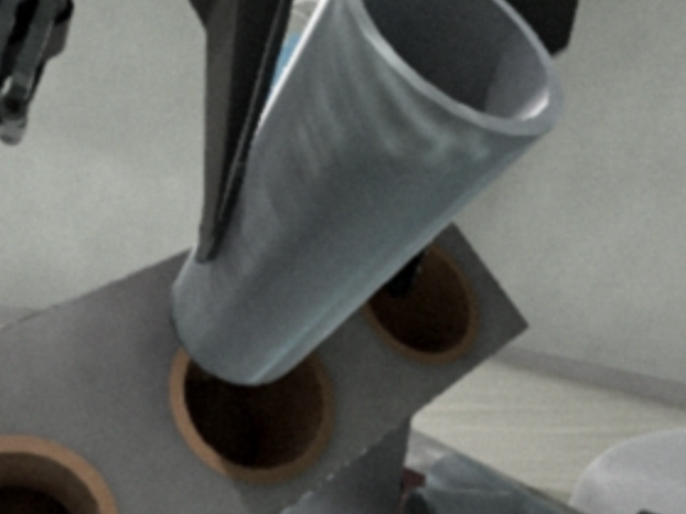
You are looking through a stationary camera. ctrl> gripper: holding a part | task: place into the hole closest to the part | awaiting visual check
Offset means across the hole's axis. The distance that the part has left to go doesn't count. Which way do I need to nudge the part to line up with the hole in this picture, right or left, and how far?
Right, 6.7 mm

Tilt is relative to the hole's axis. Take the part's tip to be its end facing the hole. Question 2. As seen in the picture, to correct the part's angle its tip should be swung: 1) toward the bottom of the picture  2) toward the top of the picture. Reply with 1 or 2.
2

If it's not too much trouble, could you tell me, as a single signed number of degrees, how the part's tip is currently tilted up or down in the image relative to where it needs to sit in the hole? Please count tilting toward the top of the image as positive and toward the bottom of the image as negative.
-4.9°

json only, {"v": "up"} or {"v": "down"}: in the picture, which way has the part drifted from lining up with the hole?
{"v": "up"}

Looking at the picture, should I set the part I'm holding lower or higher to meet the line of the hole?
lower

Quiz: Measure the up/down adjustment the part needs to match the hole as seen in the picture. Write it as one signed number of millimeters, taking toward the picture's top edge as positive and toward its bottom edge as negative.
-10.0 mm
